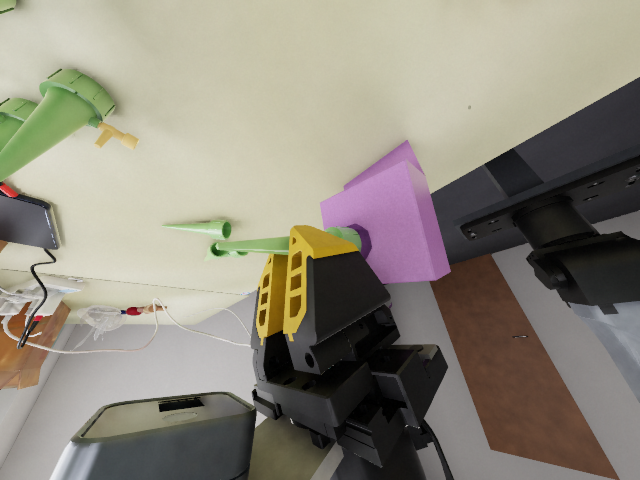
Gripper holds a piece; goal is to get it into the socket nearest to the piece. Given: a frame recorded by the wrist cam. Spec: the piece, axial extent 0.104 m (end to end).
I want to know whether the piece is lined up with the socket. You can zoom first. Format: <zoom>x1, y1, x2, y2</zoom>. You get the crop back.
<zoom>210, 130, 400, 320</zoom>
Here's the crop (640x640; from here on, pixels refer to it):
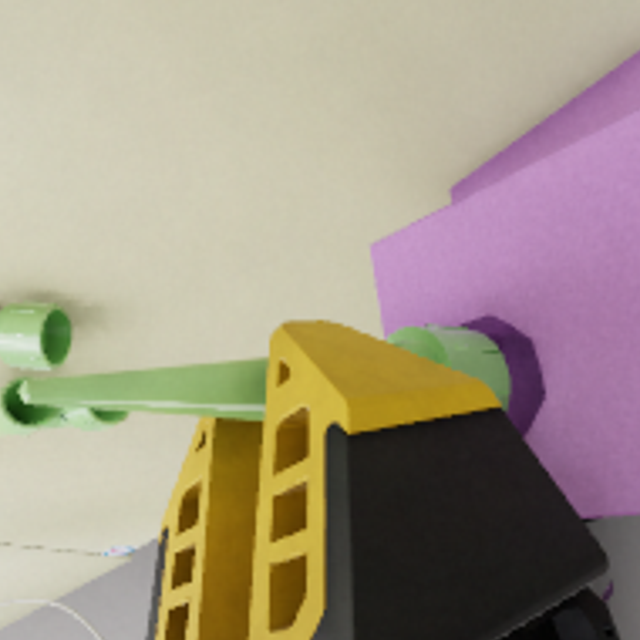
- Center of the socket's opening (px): (482, 384)
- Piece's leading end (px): (464, 386)
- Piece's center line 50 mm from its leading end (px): (306, 388)
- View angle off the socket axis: 34 deg
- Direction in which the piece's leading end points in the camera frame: [0.77, 0.01, 0.64]

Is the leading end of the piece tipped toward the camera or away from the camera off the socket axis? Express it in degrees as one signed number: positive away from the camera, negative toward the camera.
-6

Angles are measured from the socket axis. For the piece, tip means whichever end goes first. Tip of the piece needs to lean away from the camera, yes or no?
Yes

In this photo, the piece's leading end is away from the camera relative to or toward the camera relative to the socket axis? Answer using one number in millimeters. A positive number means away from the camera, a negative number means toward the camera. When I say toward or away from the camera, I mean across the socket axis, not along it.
+2.8

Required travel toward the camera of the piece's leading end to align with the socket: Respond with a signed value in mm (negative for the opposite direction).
+2.8

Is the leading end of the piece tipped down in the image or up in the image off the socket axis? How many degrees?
0 deg
